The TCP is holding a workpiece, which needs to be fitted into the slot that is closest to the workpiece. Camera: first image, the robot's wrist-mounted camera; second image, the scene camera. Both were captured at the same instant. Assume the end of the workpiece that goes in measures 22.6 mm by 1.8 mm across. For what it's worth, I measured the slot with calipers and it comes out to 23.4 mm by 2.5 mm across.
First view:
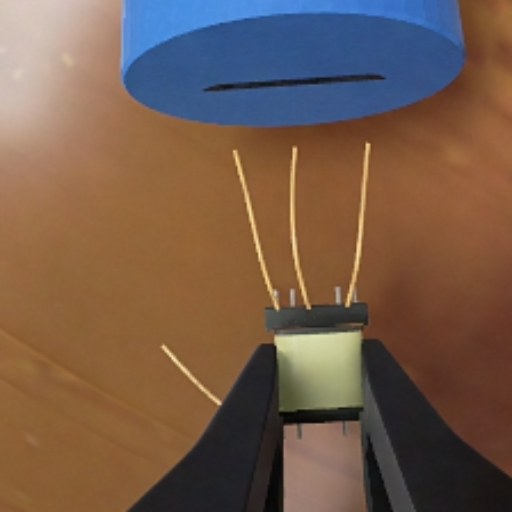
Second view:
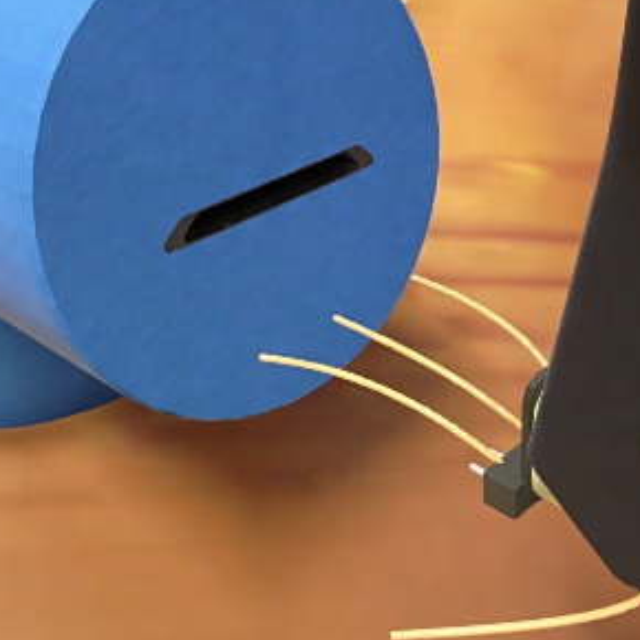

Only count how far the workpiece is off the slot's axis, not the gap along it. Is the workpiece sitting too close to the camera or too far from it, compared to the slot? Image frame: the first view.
Too far
